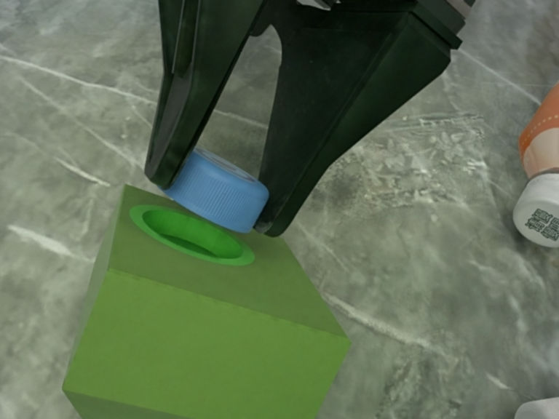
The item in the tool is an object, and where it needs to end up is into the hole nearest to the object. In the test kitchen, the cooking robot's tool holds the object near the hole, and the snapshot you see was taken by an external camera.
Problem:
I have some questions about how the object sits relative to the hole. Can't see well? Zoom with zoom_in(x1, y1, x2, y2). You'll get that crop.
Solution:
zoom_in(120, 160, 320, 360)
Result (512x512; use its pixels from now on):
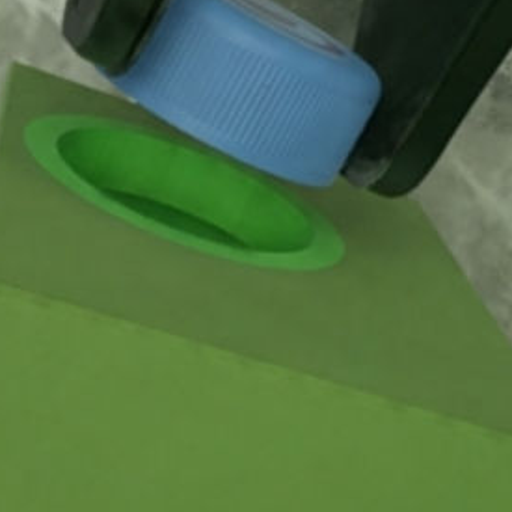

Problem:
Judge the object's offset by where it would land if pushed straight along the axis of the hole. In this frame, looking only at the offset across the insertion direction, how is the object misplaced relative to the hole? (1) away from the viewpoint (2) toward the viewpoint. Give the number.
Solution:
2

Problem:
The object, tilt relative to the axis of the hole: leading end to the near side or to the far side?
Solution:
Near side

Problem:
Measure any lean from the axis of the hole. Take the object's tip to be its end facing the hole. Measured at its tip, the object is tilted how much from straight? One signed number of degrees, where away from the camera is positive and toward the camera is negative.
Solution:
-3°

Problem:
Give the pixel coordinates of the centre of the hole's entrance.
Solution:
(188, 187)

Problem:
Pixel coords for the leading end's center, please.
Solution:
(211, 114)

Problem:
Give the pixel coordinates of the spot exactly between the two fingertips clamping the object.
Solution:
(217, 90)

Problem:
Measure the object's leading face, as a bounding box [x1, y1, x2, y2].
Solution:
[85, 45, 332, 186]

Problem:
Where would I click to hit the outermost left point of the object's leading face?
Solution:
(87, 47)

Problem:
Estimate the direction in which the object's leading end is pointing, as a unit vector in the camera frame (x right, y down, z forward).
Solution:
[-0.50, 0.86, 0.12]

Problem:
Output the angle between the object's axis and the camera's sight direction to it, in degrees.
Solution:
80°

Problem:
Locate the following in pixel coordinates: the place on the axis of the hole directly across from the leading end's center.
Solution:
(222, 105)

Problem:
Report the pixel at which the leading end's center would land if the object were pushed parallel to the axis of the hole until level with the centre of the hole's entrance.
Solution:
(176, 199)
